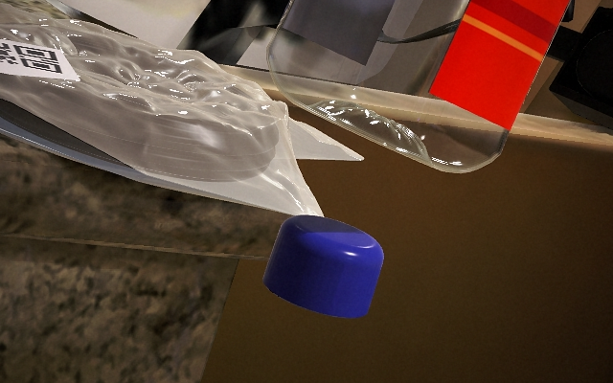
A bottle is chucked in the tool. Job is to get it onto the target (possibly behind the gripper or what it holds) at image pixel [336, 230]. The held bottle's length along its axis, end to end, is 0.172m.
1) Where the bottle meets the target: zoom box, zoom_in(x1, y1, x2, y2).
zoom_in(220, 0, 530, 310)
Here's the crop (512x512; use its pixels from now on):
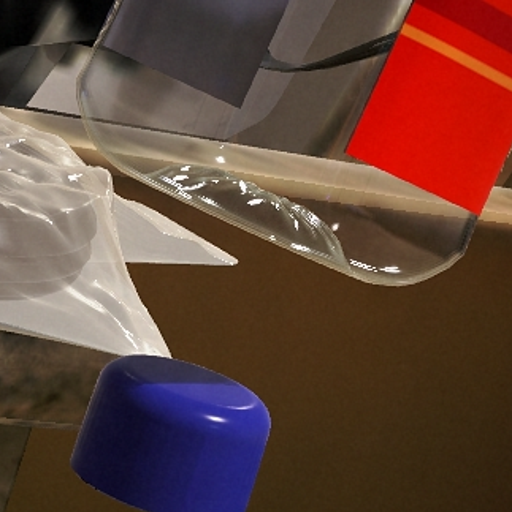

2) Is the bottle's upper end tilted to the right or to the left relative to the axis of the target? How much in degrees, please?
6.5° right

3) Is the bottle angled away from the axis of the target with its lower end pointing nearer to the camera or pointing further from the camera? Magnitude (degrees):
11.0° nearer

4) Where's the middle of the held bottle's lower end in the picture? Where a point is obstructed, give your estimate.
[244, 226]

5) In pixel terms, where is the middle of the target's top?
[192, 380]

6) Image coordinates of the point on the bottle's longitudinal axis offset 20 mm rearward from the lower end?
[293, 118]

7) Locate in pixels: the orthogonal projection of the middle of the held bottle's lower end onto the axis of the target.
[242, 227]

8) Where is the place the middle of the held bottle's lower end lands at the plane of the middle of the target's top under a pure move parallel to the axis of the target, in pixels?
[194, 380]

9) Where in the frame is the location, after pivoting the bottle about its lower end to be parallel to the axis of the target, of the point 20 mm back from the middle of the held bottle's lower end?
[280, 115]

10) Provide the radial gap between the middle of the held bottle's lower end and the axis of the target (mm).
1
